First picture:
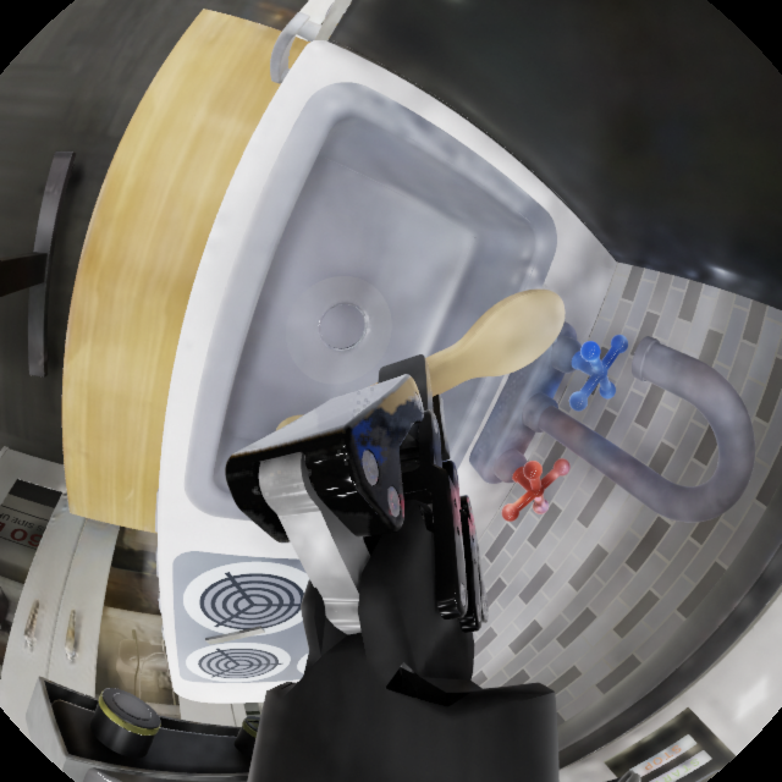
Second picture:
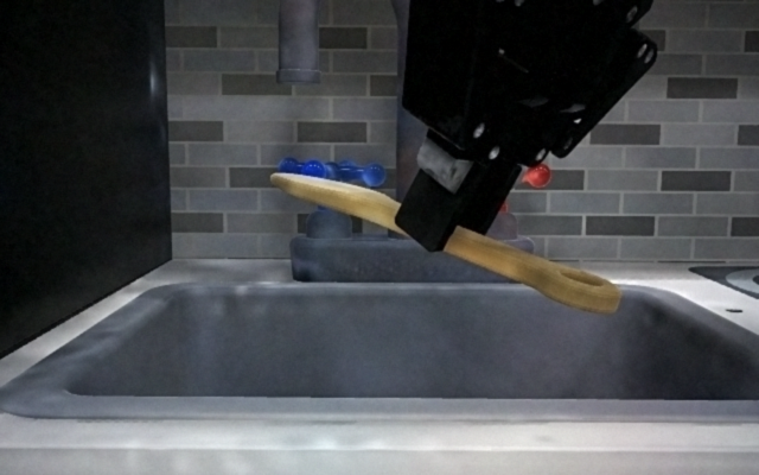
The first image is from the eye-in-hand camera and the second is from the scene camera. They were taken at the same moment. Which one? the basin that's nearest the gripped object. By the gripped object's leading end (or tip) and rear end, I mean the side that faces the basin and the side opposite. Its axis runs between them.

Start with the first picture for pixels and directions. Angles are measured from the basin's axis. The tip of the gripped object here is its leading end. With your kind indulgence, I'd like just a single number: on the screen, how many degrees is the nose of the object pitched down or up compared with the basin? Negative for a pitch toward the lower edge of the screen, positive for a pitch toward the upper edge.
+10.2°

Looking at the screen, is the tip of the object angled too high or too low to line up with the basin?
Too high

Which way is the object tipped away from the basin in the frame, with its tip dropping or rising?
rising

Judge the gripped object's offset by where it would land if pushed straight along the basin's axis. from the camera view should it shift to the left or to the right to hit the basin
to the left

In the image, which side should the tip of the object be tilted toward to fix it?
Left

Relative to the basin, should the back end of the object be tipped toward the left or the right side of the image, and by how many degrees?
Toward the right side, 10.0 degrees

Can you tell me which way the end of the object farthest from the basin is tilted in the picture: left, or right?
Left
